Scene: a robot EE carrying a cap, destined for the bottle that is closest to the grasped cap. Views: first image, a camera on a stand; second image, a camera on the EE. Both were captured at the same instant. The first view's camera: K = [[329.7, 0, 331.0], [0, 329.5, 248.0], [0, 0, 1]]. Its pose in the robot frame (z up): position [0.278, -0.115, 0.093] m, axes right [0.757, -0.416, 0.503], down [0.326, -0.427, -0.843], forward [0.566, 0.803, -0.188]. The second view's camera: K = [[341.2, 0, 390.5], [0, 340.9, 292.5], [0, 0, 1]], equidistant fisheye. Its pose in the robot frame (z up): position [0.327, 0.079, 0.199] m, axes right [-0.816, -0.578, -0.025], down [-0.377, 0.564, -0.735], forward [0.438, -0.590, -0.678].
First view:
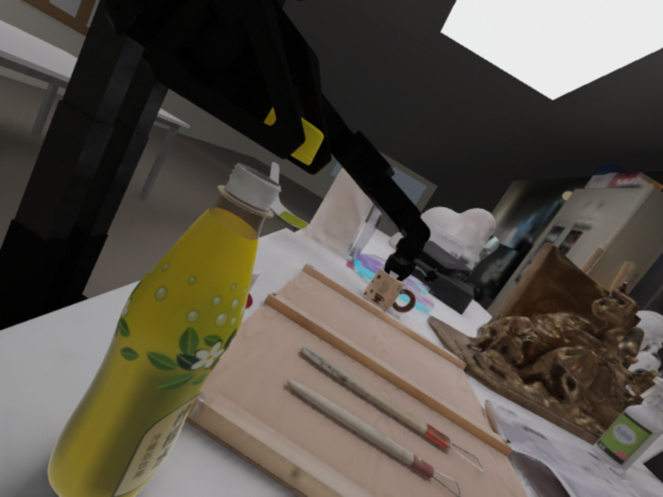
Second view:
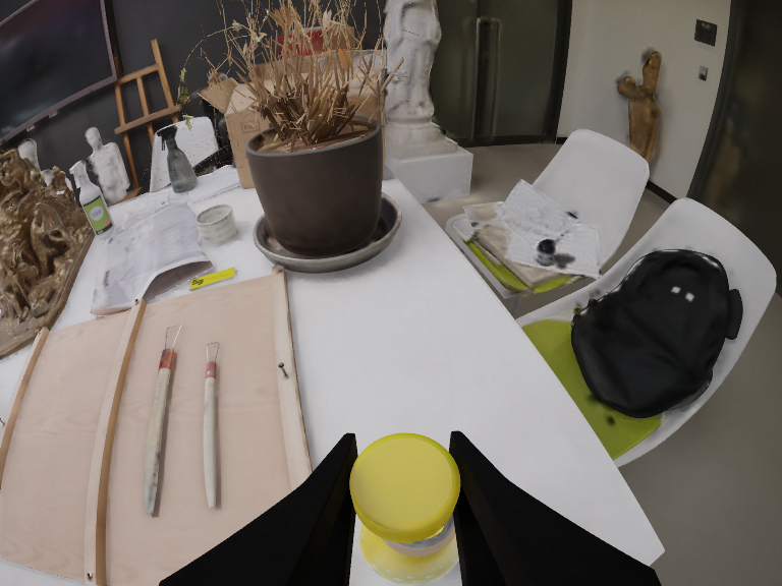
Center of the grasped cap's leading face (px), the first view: (283, 150)
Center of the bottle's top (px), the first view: (259, 175)
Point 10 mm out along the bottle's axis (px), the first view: (268, 158)
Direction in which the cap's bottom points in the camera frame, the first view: [-0.52, 0.83, 0.20]
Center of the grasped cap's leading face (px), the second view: (404, 495)
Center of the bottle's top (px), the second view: (419, 511)
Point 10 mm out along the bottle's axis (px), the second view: (421, 505)
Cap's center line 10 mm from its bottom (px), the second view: (404, 487)
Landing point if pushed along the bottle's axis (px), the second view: (403, 506)
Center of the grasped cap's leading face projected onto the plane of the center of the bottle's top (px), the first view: (268, 179)
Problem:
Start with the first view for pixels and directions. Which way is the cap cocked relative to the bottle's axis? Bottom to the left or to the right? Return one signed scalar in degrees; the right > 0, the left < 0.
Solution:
-1.0
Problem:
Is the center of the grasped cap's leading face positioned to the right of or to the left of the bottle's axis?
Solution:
Right
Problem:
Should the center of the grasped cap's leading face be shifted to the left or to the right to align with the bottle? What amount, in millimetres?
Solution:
Left, 4.9 mm
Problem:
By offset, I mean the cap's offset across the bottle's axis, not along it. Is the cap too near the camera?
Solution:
No
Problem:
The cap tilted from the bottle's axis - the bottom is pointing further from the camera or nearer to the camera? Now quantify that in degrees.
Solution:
Further, 1.1°
